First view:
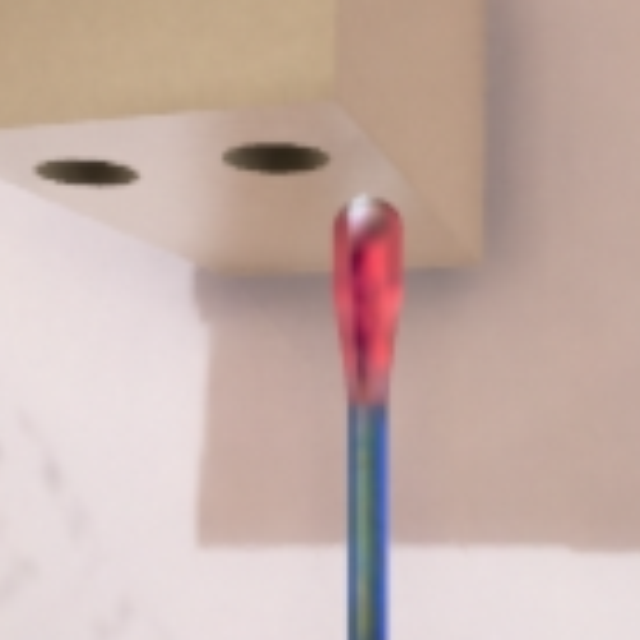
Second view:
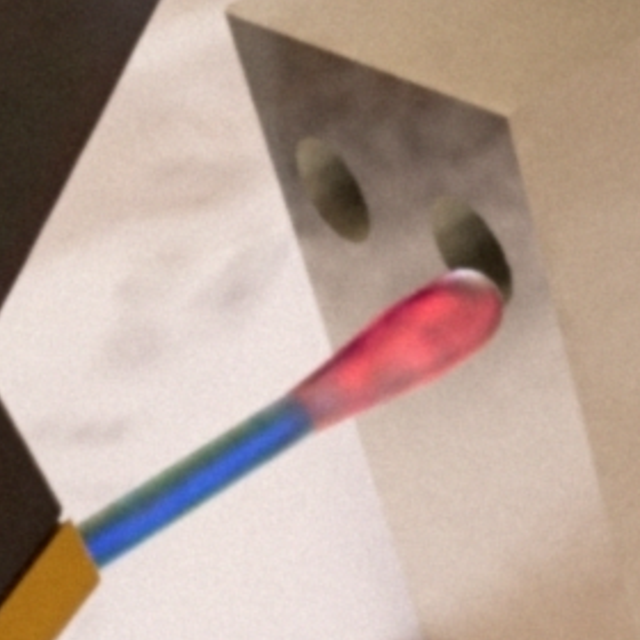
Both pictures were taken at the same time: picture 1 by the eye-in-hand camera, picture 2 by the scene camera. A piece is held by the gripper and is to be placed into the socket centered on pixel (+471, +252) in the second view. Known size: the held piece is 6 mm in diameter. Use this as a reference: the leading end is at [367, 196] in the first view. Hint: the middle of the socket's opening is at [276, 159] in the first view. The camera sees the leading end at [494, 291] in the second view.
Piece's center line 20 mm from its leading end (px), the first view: [367, 432]
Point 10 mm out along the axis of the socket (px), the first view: [275, 271]
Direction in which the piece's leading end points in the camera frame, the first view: [0.00, -1.00, 0.00]
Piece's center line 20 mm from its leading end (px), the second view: [272, 431]
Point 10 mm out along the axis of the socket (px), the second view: [368, 315]
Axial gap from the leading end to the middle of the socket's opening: 4.3 mm
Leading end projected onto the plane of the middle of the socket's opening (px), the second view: [539, 263]
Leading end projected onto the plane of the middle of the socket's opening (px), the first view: [367, 145]
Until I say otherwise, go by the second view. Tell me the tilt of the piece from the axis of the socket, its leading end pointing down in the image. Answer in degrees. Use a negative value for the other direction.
0
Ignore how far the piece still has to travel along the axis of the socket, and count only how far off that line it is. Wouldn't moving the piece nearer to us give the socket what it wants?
No
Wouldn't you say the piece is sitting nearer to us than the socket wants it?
Yes
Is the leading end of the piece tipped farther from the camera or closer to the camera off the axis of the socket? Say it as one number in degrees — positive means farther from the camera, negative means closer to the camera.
0
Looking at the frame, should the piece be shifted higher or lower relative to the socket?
Higher
